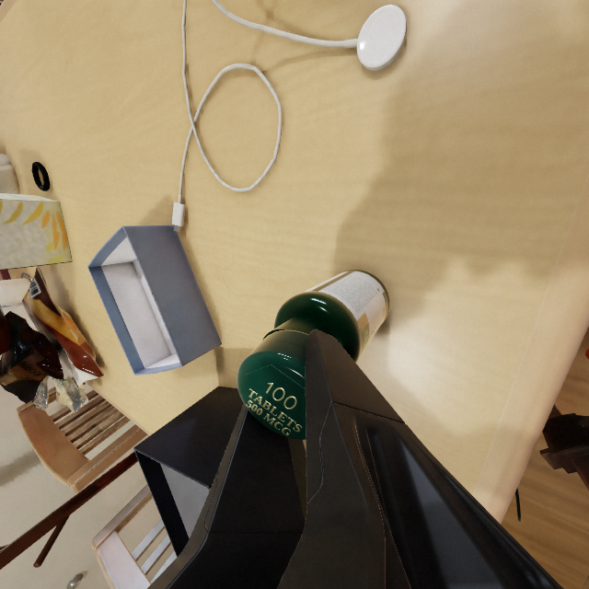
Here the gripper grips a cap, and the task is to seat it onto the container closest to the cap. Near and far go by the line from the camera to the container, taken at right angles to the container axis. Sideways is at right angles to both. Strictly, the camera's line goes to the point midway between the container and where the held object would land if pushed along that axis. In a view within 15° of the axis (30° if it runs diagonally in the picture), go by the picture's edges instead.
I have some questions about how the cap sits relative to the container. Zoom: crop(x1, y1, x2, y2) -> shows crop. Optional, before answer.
crop(250, 300, 410, 460)
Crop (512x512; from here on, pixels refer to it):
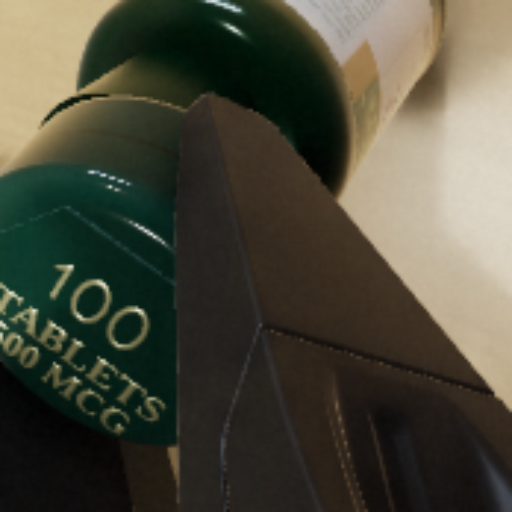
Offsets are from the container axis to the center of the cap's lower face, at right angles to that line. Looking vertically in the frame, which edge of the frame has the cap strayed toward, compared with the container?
The bottom edge
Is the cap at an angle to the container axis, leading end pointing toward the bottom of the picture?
no
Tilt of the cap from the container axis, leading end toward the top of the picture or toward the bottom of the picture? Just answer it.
up
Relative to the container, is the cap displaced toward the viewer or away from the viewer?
Toward the viewer
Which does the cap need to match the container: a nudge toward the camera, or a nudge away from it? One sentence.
It needs a nudge away from the camera.
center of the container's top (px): (117, 195)
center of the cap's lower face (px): (154, 224)
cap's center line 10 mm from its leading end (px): (124, 276)
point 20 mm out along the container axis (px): (28, 272)
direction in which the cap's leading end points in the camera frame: [0.38, -0.37, 0.85]
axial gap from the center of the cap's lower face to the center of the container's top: 4.2 mm
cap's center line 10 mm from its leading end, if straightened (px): (112, 265)
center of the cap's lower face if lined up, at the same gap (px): (100, 209)
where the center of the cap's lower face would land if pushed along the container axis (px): (169, 208)
